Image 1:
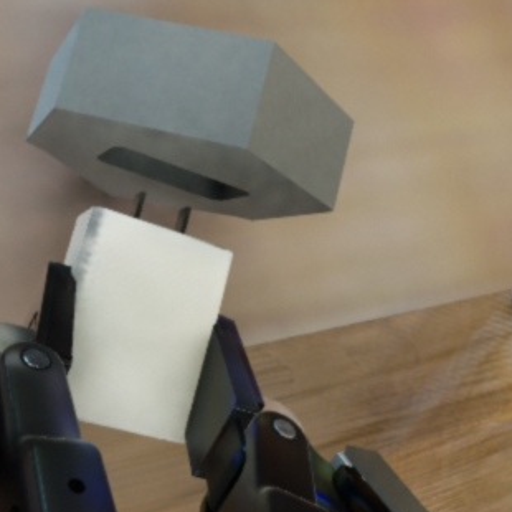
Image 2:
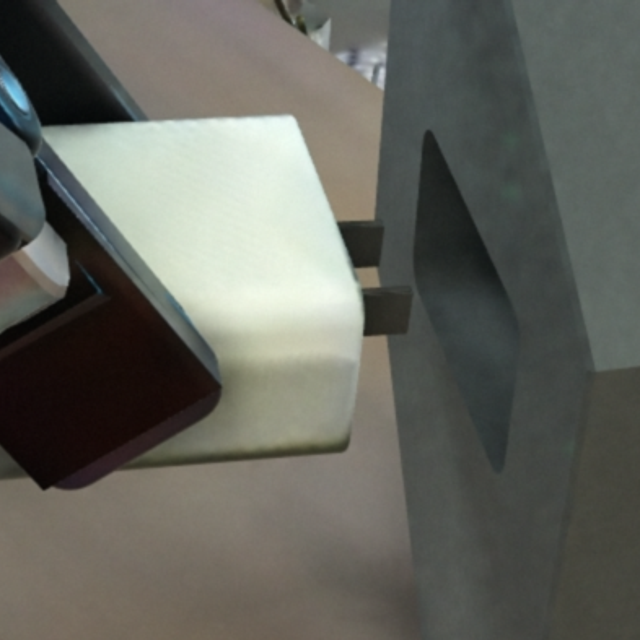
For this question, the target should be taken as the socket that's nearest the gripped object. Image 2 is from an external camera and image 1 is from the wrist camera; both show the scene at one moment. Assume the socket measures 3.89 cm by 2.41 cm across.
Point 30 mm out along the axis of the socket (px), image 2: (205, 329)
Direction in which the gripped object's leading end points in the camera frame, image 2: [0.96, -0.08, 0.25]
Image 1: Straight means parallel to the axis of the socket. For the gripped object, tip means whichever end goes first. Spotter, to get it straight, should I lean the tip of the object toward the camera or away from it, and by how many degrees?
Toward the camera, 3°
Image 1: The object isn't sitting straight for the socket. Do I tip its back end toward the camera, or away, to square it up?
Away
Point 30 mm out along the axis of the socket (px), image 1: (141, 284)
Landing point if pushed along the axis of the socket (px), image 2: (461, 268)
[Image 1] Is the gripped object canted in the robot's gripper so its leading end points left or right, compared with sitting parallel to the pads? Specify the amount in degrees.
2° left
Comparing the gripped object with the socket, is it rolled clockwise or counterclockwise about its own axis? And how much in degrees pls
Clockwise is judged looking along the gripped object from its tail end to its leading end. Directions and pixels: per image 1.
2° counterclockwise
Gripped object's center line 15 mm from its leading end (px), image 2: (266, 284)
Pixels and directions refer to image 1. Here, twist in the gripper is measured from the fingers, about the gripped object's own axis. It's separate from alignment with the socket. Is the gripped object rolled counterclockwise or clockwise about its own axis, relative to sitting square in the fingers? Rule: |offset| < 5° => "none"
none
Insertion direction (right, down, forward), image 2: [0.97, -0.13, 0.22]
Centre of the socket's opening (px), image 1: (171, 175)
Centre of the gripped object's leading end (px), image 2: (395, 275)
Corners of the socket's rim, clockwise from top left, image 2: (425, 116), (523, 328), (500, 490), (410, 274)
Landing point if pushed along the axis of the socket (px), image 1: (171, 172)
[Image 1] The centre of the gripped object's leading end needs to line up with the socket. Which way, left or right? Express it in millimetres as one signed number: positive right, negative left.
0.3
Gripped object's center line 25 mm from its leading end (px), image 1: (138, 294)
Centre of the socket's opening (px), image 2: (462, 298)
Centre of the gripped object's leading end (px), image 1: (163, 200)
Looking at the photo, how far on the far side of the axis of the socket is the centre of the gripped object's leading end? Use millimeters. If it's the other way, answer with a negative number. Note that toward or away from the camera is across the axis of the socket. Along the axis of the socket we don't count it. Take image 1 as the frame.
-3.6
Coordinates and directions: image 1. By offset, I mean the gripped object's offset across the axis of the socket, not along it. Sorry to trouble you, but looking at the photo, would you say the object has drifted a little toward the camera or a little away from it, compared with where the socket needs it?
toward
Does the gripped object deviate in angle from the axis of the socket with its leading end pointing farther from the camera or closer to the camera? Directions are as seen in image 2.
Farther
